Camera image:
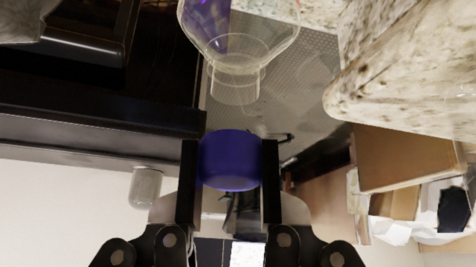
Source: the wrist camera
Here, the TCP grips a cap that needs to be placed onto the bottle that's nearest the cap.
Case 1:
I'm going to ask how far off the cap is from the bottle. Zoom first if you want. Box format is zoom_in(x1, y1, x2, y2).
zoom_in(150, 50, 330, 230)
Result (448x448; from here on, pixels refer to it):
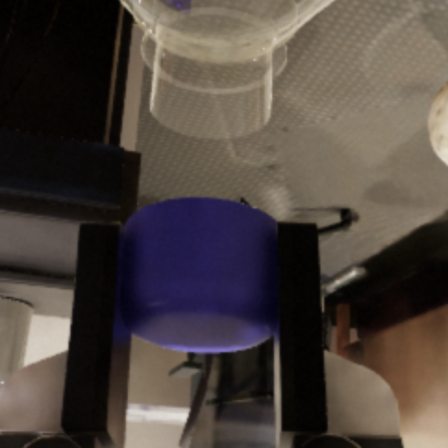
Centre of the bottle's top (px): (210, 112)
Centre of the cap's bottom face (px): (204, 235)
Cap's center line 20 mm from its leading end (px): (199, 332)
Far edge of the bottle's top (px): (208, 139)
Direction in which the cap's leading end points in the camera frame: [0.04, -0.88, 0.48]
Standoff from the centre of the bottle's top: 28.3 mm
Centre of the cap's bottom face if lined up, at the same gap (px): (202, 238)
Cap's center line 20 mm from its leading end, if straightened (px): (198, 336)
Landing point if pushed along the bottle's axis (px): (211, 107)

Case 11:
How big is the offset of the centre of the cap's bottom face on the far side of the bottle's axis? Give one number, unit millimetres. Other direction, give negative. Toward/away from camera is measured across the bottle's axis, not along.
-1.9

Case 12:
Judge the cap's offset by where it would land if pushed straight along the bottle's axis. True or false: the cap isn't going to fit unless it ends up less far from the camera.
False

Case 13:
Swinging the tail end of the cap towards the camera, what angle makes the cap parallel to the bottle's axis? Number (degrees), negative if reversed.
-7

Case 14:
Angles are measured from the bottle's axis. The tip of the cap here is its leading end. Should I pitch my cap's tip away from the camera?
No.
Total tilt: 7°
